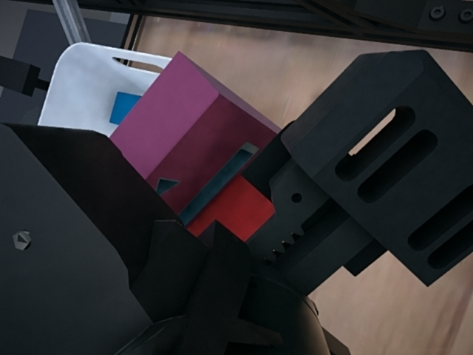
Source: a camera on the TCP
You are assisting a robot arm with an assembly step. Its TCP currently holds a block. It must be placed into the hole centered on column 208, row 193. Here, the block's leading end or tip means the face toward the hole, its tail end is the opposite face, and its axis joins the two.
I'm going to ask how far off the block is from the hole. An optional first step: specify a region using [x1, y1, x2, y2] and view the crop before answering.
[120, 110, 290, 280]
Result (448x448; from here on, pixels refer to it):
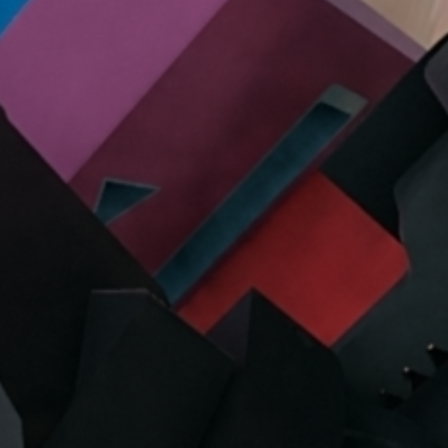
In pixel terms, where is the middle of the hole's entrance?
[232, 218]
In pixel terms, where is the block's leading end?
[261, 242]
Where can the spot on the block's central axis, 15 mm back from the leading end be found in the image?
[302, 293]
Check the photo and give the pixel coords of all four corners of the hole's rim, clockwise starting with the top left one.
[320, 100], [352, 115], [158, 318], [112, 320]
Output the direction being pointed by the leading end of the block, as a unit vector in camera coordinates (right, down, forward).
[-0.61, -0.70, 0.37]
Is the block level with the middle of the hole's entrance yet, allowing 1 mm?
yes
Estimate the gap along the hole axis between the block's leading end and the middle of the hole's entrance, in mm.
0.3
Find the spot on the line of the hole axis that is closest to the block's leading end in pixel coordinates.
[233, 219]
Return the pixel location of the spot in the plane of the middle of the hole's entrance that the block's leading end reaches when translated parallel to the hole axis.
[260, 241]
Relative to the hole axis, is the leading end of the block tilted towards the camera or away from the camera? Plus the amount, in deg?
1 degree towards
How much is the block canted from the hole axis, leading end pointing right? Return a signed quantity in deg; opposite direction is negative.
-1
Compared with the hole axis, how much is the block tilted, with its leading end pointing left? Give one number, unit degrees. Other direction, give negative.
1
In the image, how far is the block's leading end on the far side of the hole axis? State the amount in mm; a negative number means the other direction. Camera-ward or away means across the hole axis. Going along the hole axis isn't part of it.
19.7
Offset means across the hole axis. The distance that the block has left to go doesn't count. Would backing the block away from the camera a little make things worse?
Yes
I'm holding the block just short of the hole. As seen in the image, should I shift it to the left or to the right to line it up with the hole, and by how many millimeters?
To the left, 1.5 mm
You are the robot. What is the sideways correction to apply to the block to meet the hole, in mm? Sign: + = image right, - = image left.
-1.5 mm
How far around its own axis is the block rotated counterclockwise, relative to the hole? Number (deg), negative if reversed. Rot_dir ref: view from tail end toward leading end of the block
-1
